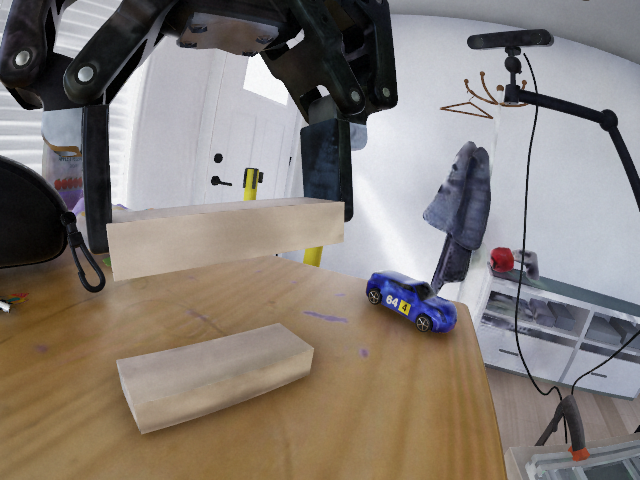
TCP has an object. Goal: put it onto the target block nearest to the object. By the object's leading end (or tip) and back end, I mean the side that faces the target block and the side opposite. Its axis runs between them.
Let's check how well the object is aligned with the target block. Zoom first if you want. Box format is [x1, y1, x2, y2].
[20, 120, 380, 480]
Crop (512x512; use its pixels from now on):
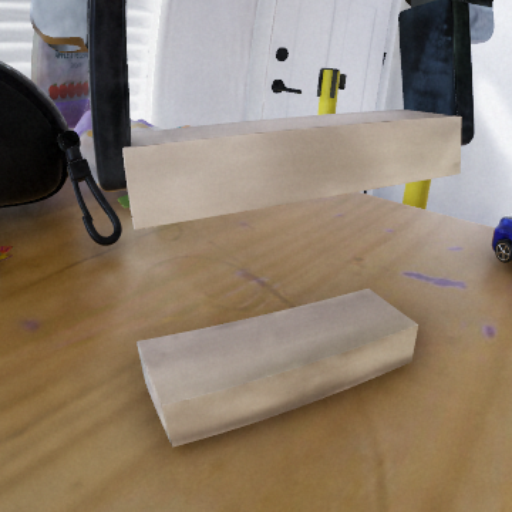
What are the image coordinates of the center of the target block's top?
(284, 337)
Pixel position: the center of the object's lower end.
(299, 186)
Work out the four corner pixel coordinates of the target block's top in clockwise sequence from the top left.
(135, 340), (369, 287), (420, 324), (160, 406)
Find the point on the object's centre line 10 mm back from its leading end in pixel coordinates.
(296, 142)
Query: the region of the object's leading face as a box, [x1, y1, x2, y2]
[132, 158, 461, 230]
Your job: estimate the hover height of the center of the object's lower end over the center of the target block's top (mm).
42 mm
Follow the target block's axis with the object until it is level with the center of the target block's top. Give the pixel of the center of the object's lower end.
(291, 338)
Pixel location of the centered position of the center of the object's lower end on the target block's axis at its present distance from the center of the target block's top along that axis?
(291, 185)
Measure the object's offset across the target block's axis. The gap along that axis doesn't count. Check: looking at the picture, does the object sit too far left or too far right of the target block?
Too far right
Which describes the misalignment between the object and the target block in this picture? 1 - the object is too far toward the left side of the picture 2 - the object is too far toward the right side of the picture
2
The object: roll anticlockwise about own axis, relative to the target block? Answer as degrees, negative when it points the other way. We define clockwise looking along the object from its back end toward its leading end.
-7
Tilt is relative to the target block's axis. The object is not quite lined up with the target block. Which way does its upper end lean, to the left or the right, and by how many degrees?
To the left, 8°
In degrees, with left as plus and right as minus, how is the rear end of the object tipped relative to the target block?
+8°
